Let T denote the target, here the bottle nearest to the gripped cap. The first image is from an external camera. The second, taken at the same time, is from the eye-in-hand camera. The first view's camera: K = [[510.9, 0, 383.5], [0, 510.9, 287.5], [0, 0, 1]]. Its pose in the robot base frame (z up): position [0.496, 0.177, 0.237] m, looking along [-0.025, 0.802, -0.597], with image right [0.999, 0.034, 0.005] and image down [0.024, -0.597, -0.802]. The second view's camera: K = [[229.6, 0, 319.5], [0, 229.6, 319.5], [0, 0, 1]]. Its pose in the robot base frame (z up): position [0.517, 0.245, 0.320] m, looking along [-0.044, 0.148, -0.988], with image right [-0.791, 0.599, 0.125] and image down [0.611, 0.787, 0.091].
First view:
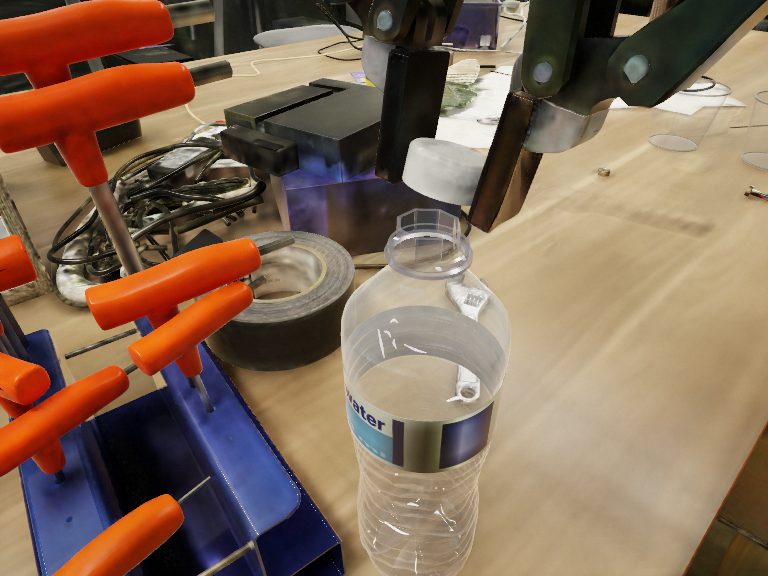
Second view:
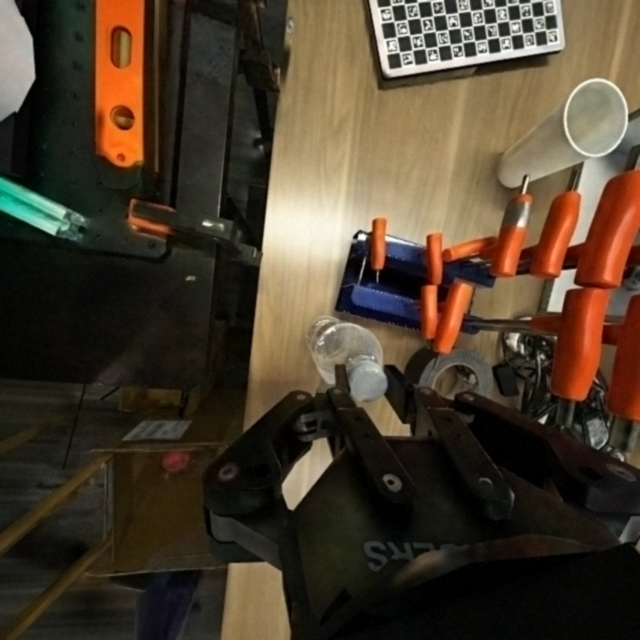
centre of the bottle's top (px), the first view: (428, 223)
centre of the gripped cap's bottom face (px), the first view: (444, 188)
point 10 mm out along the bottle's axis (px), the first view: (430, 195)
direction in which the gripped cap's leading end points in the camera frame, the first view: [-0.24, 0.85, 0.48]
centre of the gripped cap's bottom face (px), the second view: (364, 377)
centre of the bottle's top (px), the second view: (365, 370)
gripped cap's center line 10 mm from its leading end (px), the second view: (367, 386)
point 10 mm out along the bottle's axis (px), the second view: (369, 375)
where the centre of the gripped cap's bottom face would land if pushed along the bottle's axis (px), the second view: (358, 371)
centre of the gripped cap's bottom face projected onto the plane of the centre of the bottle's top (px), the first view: (441, 228)
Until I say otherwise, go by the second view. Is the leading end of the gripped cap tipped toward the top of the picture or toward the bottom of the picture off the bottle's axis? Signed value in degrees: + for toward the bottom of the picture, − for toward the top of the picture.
-14
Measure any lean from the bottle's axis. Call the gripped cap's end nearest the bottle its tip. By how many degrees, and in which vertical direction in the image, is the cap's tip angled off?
14° up
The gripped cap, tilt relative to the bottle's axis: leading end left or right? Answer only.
right
